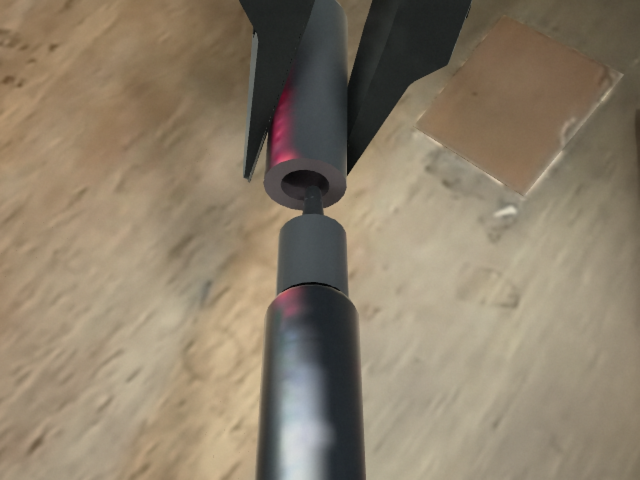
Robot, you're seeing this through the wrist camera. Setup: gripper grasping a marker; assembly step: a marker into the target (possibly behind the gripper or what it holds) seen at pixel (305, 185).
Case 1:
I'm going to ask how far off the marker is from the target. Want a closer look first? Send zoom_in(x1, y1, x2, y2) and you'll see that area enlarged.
zoom_in(190, 130, 400, 340)
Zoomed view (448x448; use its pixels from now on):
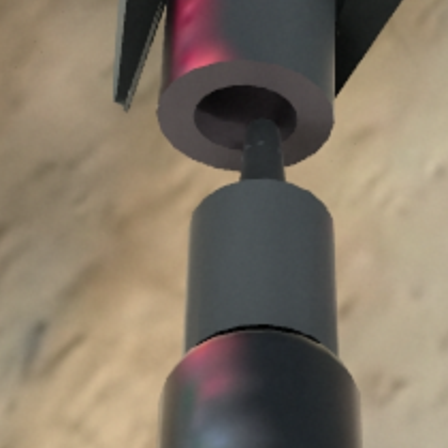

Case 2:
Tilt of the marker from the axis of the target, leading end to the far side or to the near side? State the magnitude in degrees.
Far side, 10°

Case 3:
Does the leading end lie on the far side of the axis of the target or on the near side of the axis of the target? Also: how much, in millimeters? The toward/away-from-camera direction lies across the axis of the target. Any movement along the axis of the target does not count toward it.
Near side, 0.3 mm

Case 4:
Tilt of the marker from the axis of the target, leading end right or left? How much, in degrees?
Left, 1°

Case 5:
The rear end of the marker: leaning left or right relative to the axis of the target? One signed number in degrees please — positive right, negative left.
1
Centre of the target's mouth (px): [245, 118]
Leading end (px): [262, 129]
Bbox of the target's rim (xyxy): [193, 85, 297, 150]
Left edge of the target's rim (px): [192, 116]
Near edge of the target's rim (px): [246, 84]
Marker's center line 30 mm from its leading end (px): [260, 404]
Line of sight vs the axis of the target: 51°
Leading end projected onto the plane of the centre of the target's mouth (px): [263, 117]
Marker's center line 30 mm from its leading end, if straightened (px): [249, 442]
